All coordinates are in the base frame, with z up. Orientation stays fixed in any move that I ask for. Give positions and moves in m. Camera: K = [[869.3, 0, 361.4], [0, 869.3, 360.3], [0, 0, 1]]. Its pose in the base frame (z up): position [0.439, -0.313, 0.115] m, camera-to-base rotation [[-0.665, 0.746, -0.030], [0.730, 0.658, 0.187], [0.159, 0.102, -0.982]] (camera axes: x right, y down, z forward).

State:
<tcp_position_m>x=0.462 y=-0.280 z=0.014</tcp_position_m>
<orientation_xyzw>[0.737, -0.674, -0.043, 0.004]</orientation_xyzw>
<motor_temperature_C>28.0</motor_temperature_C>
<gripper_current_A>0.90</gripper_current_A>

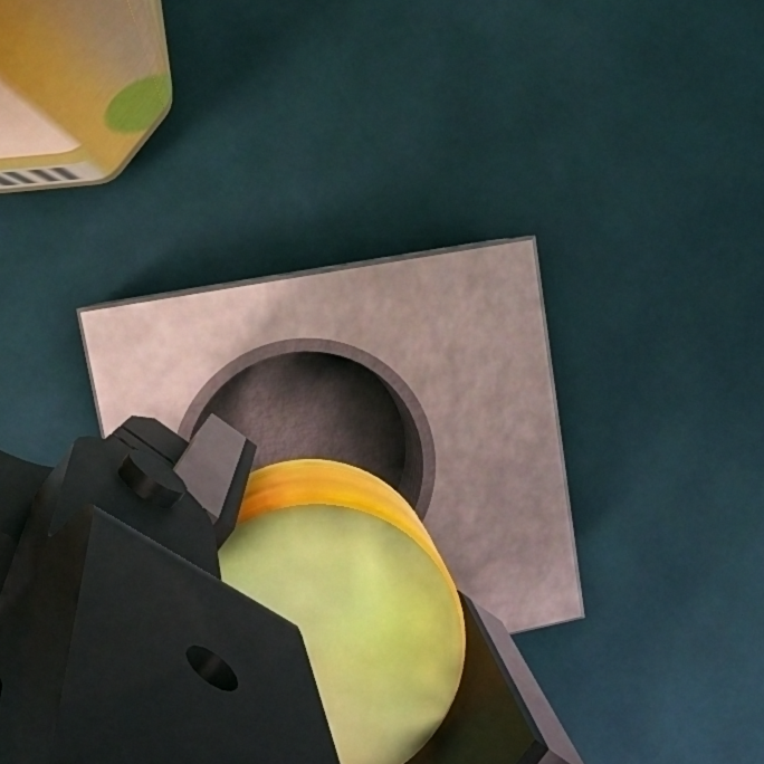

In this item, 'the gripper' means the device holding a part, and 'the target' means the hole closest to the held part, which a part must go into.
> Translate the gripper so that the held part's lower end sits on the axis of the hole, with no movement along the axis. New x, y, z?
x=0.454 y=-0.285 z=0.014
